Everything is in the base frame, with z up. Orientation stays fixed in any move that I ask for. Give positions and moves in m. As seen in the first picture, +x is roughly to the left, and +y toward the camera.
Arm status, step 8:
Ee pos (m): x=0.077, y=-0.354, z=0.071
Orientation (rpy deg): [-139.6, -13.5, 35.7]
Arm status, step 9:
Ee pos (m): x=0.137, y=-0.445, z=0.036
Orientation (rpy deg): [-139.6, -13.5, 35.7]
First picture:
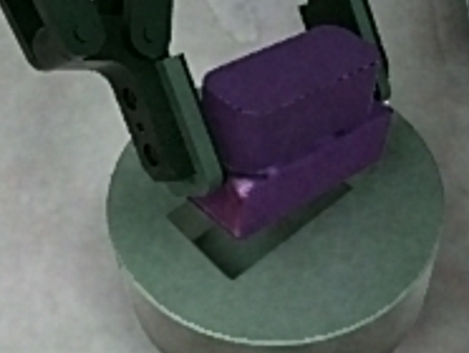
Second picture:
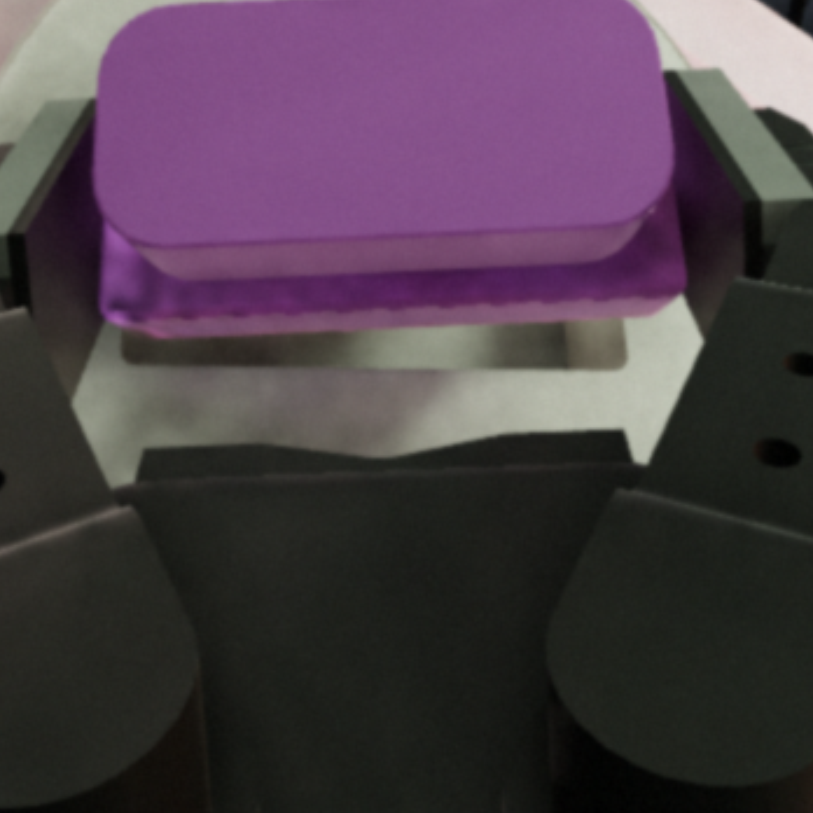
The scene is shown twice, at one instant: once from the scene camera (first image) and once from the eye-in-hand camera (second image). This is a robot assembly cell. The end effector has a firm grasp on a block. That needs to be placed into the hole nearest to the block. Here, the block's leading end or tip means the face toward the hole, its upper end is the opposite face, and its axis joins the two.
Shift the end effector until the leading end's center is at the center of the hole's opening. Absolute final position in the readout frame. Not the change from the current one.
x=0.139, y=-0.446, z=0.024
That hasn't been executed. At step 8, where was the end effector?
x=0.077, y=-0.354, z=0.071
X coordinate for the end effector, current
0.137
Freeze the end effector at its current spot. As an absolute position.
x=0.137, y=-0.445, z=0.036
